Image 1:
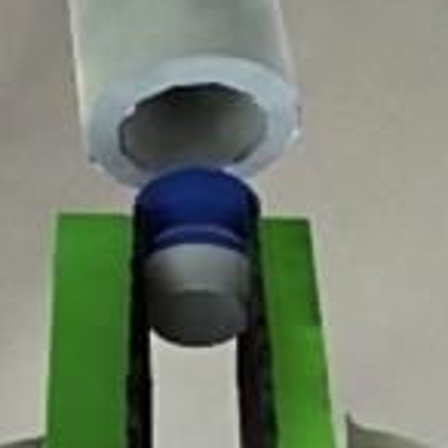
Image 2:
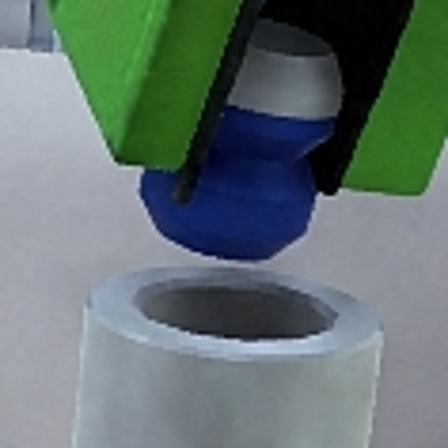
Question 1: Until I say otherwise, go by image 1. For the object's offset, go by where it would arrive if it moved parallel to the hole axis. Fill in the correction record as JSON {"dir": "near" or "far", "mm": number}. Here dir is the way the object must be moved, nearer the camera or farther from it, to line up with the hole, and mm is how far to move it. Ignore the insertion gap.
{"dir": "near", "mm": 5.1}
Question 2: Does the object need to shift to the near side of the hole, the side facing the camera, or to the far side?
near
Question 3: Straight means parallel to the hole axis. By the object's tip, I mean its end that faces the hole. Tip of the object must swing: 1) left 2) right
1
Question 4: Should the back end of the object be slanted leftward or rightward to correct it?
It should be slanted rightward.
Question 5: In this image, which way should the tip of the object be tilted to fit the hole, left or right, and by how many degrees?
Left, 6 degrees
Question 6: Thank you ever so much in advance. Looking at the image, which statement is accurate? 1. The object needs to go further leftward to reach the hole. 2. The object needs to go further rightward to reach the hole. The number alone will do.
2
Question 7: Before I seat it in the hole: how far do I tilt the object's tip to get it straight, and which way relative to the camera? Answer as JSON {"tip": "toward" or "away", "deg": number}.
{"tip": "toward", "deg": 6}
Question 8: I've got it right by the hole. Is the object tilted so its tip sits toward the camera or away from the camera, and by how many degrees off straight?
Tip away from the camera, 6°
